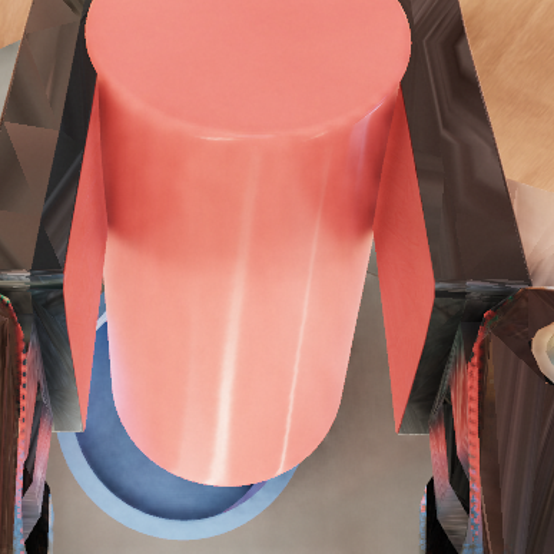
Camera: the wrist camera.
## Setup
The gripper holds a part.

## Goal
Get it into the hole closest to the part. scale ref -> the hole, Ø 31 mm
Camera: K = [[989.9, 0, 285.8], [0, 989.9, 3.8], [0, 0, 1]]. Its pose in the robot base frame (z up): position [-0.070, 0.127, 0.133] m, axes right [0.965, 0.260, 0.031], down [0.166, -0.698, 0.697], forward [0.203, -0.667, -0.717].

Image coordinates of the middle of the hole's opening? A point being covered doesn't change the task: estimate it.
(187, 391)
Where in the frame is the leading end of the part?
(228, 373)
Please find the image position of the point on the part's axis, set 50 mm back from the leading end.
(245, 101)
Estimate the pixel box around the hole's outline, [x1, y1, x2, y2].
[71, 277, 297, 520]
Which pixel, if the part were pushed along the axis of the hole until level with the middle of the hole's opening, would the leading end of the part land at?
(217, 383)
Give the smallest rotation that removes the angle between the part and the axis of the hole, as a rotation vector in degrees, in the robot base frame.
[19, 3, -11]
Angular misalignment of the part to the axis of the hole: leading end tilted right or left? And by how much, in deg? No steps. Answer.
Right, 10°
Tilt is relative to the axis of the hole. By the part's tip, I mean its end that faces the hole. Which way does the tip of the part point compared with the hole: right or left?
Right
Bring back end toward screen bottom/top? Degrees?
Toward screen bottom, 19°
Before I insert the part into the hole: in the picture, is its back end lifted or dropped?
Lifted
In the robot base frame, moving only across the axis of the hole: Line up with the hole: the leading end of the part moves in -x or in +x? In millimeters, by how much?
-x, 4.0 mm
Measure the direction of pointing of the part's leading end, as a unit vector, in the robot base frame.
[0.19, -0.98, 0.08]
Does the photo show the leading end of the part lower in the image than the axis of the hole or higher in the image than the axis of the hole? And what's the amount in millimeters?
Higher, 1.2 mm
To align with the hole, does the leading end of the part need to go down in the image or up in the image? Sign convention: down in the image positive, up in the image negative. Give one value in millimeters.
+1.2
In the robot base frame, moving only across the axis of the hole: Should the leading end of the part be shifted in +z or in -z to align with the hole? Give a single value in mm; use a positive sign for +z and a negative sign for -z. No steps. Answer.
+1.3
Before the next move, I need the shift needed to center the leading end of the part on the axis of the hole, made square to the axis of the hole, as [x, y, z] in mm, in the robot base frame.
[-4.0, -0.3, 1.3]
